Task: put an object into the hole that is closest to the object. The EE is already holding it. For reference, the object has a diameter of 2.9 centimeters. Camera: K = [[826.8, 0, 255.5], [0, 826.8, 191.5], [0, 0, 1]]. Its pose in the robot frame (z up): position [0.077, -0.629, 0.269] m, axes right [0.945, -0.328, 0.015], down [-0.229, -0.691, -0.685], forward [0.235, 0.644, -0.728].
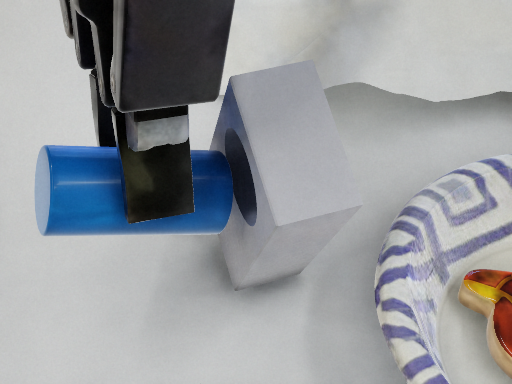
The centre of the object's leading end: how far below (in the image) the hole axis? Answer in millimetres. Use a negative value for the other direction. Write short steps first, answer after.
Leading end at (217, 192), hole at (240, 177)
Gap along the axis ≈ 5.9 mm
Pushed straight in, it lands at (233, 188)
Its miss has a component of 9.6 px toward the bottom of the picture
Scale that way ≈ 2.94 px/mm
Offset = 9.6 / 2.94 = 3.3 mm
Answer: 3.3
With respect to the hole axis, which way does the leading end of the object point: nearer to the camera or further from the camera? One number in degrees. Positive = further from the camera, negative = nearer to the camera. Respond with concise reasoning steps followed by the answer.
If it were straight, the object would be seen about 79° from end-on
It's seen about 68° from end-on
Its back end leans 79 - 68 = 11° nearer to the camera, so its leading end points further from the camera
Answer: 11
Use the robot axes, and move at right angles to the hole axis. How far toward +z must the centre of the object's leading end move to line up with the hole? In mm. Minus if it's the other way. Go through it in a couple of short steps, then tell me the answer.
Move toward the bottom of the picture ≈ -3.3 mm, along [0.00, -0.74, -0.67]
Move further from the camera ≈ -14.1 mm, along [0.00, 0.67, -0.74]
z: -3.3 × -0.67 + -14.1 × -0.74 = 12.6 mm
Answer: 12.6
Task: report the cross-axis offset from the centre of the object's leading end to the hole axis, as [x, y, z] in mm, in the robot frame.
[0.0, -7.1, 12.6]
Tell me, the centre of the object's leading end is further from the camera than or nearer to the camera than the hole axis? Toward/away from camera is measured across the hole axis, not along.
further
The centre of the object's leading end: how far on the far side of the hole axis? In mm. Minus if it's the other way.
14.1
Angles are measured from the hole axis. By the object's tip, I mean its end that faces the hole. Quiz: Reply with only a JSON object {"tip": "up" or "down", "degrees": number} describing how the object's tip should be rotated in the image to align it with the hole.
{"tip": "up", "degrees": 13}
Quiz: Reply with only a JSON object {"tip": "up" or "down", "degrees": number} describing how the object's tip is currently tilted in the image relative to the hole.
{"tip": "down", "degrees": 13}
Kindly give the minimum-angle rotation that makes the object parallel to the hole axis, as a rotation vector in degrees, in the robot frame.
[0, -17, 2]
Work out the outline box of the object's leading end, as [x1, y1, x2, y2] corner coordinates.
[202, 150, 233, 233]
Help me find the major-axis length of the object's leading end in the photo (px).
84
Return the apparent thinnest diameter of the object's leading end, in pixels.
32
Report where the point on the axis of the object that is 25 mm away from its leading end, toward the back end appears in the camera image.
(148, 191)
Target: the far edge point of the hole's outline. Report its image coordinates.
(229, 179)
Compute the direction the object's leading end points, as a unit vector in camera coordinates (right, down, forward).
[0.91, 0.01, 0.42]
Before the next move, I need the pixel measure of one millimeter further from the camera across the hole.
0.7
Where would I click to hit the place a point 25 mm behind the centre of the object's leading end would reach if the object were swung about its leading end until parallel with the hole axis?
(147, 209)
